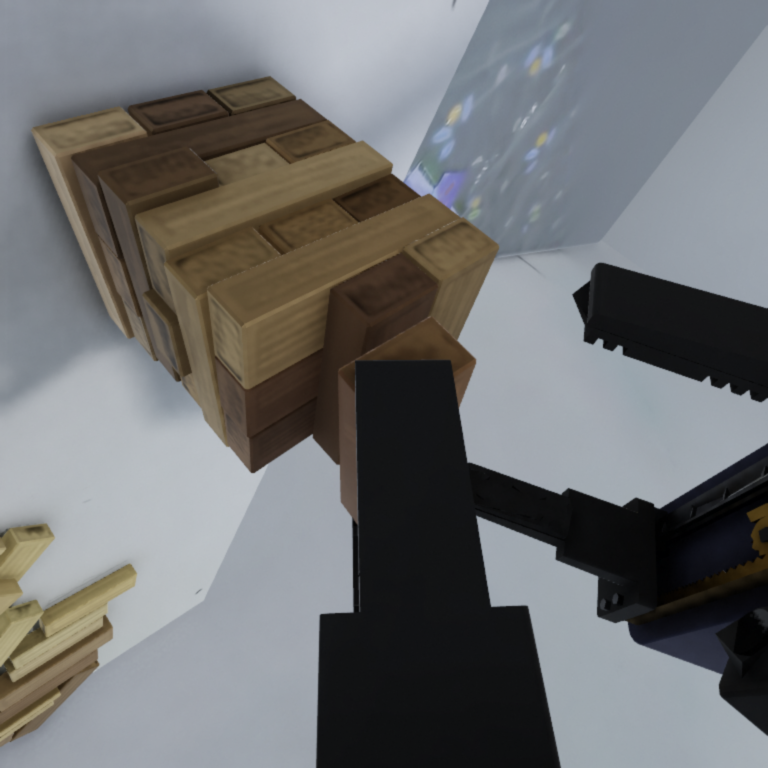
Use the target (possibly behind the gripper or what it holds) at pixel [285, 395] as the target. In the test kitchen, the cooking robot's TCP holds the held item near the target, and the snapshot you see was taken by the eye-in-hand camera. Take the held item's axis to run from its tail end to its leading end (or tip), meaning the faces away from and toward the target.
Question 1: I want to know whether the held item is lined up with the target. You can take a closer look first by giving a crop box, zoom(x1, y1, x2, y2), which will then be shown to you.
zoom(170, 220, 550, 600)
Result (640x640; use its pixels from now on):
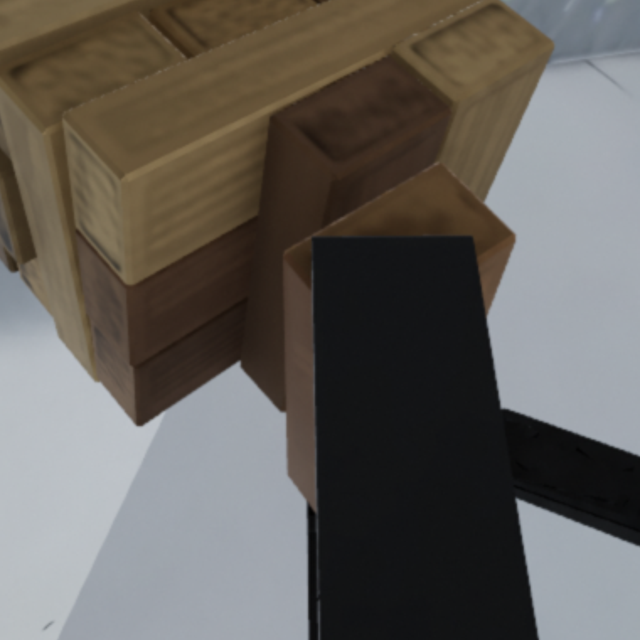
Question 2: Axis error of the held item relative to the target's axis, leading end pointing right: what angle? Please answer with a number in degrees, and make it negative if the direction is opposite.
4
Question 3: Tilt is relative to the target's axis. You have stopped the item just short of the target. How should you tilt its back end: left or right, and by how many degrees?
Right, 4°
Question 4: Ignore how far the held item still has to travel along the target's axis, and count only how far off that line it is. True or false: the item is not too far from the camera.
True
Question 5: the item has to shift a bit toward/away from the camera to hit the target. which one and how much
away, 2.7 mm
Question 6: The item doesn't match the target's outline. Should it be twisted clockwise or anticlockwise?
clockwise
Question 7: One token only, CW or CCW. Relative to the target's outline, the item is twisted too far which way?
CCW
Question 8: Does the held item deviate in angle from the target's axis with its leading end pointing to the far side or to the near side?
Far side
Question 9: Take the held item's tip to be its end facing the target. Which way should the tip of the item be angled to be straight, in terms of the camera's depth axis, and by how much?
Toward the camera, 4°
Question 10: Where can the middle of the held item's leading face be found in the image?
(347, 346)
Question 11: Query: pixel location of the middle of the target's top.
(193, 295)
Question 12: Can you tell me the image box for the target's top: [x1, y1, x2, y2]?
[127, 215, 258, 371]
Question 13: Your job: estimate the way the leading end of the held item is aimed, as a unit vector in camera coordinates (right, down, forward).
[-0.61, -0.69, 0.39]
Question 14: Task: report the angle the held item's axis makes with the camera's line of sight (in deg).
70 deg
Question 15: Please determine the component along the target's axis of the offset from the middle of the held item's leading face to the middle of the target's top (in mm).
23.0 mm
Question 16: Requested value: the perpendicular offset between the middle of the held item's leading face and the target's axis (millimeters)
11.5 mm
